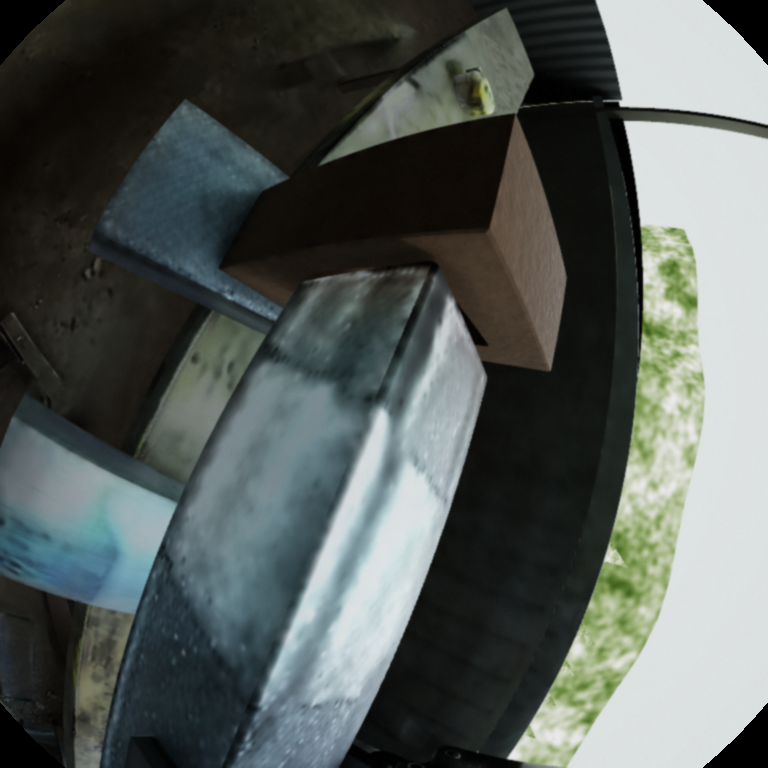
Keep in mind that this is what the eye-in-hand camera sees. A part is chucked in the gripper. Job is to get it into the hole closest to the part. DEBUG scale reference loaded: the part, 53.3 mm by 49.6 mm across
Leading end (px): [396, 331]
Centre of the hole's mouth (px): [402, 309]
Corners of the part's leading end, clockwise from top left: [297, 282], [436, 259], [488, 380], [373, 373]
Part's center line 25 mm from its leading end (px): [368, 397]
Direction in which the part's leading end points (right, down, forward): [0.35, -0.84, 0.41]
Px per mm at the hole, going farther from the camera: 1.0
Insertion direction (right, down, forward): [0.32, -0.94, 0.15]
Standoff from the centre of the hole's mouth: 11.4 mm
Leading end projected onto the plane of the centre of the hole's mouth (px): [407, 301]
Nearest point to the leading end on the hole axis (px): [391, 337]
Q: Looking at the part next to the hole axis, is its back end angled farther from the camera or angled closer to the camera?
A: Closer
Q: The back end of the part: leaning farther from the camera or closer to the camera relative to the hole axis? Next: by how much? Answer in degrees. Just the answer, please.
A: 16 degrees closer
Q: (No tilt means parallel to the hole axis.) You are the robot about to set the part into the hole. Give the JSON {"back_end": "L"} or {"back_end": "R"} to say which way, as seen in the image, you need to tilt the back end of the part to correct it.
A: {"back_end": "R"}
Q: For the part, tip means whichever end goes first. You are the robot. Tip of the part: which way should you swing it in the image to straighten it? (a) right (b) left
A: b
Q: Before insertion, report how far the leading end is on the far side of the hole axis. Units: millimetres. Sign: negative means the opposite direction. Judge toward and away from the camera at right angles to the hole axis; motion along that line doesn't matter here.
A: -8.7
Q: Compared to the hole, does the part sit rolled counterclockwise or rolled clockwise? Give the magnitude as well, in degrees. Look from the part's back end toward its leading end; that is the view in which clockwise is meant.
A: 1 degree clockwise
